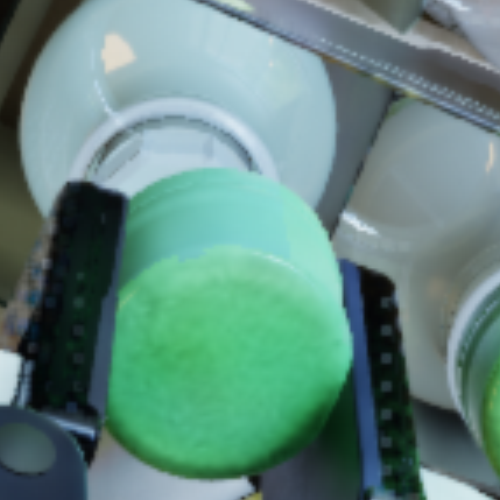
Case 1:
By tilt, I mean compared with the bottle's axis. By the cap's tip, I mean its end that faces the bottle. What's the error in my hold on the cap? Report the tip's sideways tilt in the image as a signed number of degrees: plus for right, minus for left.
-3°
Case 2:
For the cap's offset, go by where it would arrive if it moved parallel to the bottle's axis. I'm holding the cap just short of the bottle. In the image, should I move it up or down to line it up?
up
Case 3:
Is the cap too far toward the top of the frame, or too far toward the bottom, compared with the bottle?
Too far toward the bottom
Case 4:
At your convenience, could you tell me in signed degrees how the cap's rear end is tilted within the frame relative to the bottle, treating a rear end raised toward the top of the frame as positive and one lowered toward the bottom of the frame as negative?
-12°
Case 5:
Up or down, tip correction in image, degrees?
Down 12°
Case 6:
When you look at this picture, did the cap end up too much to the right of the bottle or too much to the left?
right
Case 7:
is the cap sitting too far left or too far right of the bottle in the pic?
too far right
